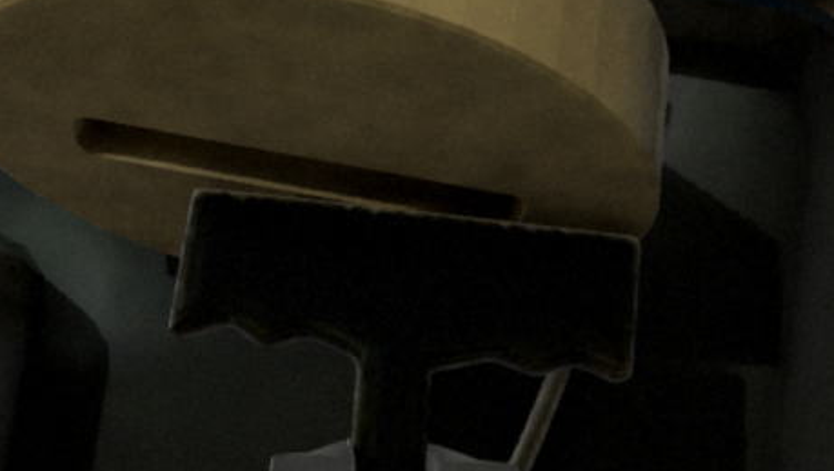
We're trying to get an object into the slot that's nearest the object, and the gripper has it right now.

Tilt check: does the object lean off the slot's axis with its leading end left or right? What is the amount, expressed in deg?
left, 4 degrees
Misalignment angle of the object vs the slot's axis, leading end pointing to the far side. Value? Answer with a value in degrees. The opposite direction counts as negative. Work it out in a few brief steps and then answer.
Leading end at (417, 215)
30 mm back along its center line: (401, 377)
If it were straight, that would be at (392, 371)
The difference has a component of 6.3 px to the far side
At about 1.54 px/mm, that's 6.3 / 1.54 = 4.1 mm
Its back end leans asin(4.1 / 30) = 8° that way, so its leading end points to the near side
So: -8
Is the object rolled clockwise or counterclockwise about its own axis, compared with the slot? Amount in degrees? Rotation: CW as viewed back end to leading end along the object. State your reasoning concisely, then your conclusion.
Across its leading end, its midline runs from (196, 191) to (635, 239)
Matched to the slot, that would run from (195, 189) to (634, 240)
So it's rolled about 1° counterclockwise
So: counterclockwise, 1 degree
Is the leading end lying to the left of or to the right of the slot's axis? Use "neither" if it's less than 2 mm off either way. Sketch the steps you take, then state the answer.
Leading end at (417, 215), slot at (300, 175)
Gap along the axis ≈ 3.8 mm
Pushed straight in, it lands at (420, 196)
Its miss has a component of 121.9 px right
Scale that way ≈ 5.34 px/mm
Offset = 121.9 / 5.34 = 22.8 mm
So: right
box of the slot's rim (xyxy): [68, 113, 532, 232]
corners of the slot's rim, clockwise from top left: (68, 113), (532, 199), (515, 232), (79, 152)
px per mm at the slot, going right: 5.4
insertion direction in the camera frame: [0.15, -0.89, 0.43]
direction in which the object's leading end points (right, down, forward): [0.09, -0.95, 0.30]
